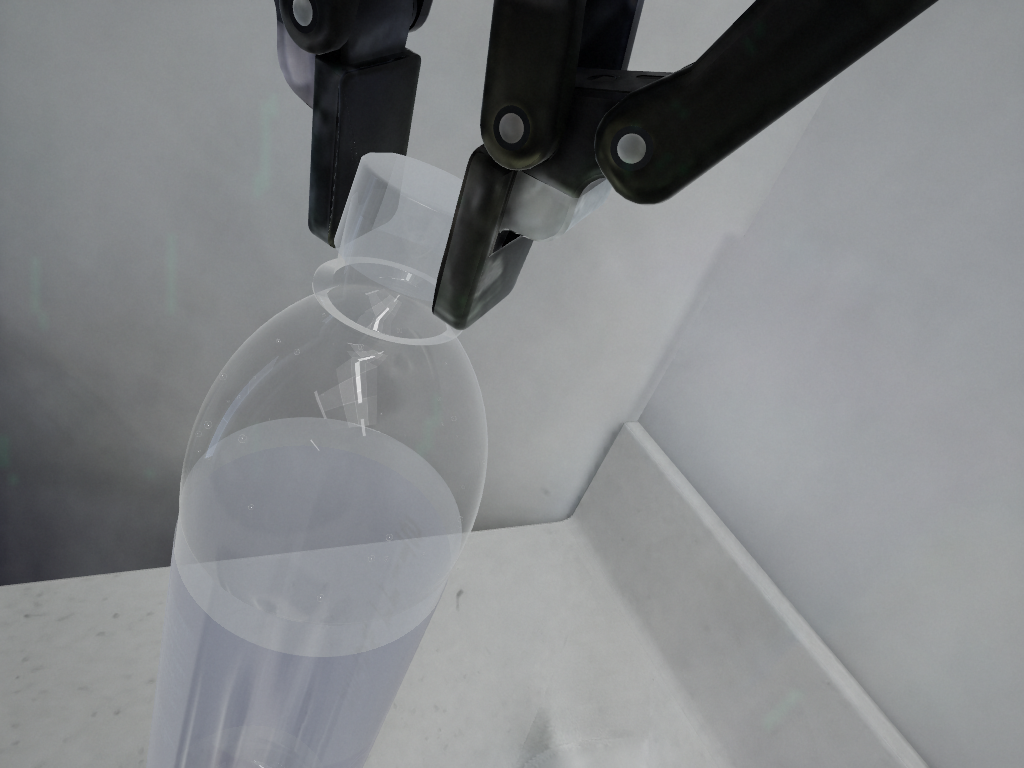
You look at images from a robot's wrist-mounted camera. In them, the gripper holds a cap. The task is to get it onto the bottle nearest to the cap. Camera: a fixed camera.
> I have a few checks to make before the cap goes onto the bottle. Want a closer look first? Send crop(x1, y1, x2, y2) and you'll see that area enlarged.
crop(260, 170, 540, 450)
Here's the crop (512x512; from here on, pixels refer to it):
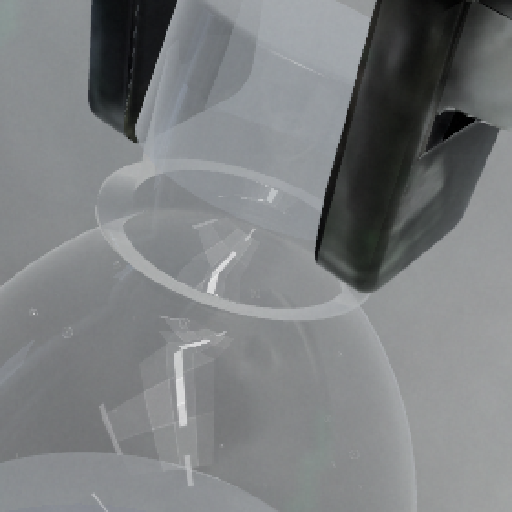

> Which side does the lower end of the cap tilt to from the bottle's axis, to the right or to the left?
left

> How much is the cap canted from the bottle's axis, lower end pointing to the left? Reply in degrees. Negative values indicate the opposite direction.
4.7

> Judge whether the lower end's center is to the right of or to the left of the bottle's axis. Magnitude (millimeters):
right, 0.4 mm

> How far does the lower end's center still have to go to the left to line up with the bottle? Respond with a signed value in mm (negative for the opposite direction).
0.4

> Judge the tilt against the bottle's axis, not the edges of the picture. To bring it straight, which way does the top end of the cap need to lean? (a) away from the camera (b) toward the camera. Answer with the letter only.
b

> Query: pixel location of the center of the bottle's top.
(244, 225)

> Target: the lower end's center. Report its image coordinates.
(264, 171)

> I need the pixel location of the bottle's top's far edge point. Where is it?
(261, 168)

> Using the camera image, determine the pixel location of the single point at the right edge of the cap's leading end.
(384, 220)

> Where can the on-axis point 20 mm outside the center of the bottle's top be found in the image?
(291, 65)

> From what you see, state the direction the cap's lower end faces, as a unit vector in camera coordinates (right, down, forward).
[-0.42, 0.79, 0.45]

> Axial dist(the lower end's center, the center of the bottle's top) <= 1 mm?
no

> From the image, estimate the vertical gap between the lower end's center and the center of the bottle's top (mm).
6.9 mm

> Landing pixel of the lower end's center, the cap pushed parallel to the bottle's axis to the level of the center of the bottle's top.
(248, 224)

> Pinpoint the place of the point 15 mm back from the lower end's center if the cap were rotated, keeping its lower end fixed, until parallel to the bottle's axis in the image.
(300, 48)
